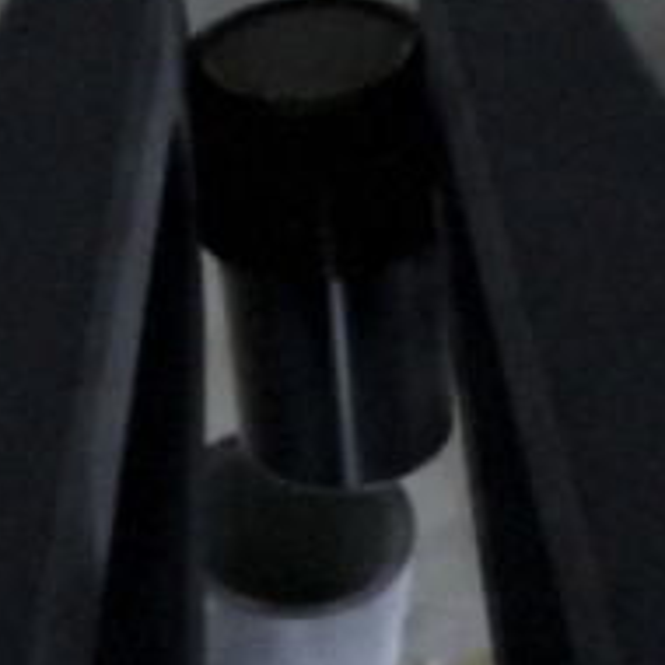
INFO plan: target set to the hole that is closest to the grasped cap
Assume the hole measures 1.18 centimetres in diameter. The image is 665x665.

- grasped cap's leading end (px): (347, 431)
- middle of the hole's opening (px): (288, 518)
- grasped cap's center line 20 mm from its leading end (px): (314, 112)
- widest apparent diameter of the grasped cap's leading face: 217 px
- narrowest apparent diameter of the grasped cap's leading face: 126 px
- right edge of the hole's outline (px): (399, 532)
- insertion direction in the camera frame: [-0.04, 0.73, 0.68]
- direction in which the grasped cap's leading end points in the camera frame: [0.12, 0.85, 0.52]
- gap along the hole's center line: 5.0 mm
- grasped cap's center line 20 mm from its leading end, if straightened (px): (382, 157)
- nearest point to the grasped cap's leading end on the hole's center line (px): (295, 457)
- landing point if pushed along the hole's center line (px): (339, 493)
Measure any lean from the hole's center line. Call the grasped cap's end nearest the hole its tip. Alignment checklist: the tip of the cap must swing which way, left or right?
left
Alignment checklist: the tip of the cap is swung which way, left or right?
right
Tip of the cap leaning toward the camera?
Yes
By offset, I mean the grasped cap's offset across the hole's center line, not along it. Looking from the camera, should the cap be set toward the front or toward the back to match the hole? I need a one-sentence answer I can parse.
It should be set toward the front.
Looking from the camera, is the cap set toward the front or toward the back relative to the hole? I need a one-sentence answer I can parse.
It is set toward the back.
